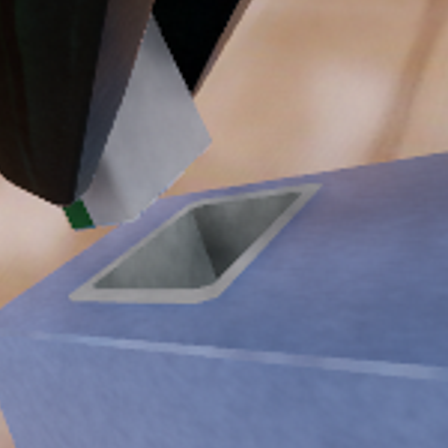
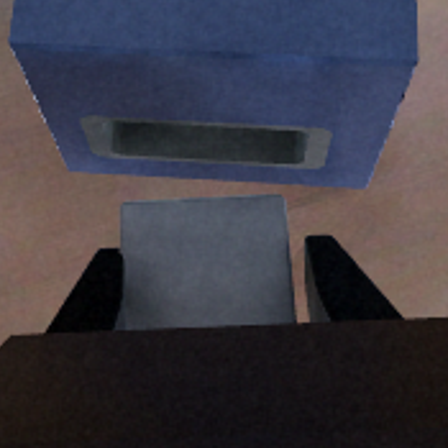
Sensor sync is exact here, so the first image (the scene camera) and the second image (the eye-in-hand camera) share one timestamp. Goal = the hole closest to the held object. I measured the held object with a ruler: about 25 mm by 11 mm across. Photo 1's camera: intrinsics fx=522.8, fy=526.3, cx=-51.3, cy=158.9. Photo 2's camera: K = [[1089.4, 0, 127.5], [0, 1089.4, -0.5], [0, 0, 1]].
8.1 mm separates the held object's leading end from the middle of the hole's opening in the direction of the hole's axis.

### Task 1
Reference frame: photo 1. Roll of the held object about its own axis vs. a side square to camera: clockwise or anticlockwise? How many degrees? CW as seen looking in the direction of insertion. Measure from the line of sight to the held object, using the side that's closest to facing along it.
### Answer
36° clockwise
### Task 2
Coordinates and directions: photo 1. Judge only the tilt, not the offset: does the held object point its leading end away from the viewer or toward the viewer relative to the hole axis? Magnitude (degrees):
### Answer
5° away
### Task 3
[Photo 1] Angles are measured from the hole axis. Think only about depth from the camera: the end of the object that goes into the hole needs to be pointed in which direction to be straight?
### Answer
Toward the camera
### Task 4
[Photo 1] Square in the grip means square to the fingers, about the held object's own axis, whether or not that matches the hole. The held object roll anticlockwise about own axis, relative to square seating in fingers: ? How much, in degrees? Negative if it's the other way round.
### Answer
2
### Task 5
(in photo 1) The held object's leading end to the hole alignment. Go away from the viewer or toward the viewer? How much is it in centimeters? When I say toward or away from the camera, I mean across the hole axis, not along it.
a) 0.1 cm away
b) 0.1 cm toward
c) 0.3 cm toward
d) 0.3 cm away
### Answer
c
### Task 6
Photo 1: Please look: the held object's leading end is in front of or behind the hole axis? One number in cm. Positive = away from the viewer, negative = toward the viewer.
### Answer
0.3
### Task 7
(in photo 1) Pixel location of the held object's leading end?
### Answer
(146, 187)
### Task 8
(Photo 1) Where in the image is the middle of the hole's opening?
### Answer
(199, 238)
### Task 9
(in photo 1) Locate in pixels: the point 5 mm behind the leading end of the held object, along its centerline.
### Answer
(131, 156)
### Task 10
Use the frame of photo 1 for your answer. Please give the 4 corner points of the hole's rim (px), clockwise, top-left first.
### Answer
(86, 289), (194, 206), (304, 190), (208, 289)
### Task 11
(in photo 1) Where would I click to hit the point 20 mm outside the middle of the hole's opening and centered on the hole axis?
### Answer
(147, 98)
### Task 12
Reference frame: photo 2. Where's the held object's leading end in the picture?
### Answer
(202, 204)
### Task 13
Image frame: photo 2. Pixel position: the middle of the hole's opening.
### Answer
(205, 143)
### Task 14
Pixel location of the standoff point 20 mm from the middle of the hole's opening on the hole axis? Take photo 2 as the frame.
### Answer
(198, 275)
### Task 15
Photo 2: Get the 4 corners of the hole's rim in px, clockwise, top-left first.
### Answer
(101, 120), (309, 131), (303, 165), (112, 154)
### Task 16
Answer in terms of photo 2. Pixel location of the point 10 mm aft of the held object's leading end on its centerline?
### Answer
(205, 270)
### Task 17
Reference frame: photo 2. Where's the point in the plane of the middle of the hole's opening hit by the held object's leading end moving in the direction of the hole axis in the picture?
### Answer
(204, 153)
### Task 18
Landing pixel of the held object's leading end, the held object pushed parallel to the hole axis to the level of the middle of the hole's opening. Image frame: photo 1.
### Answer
(166, 240)
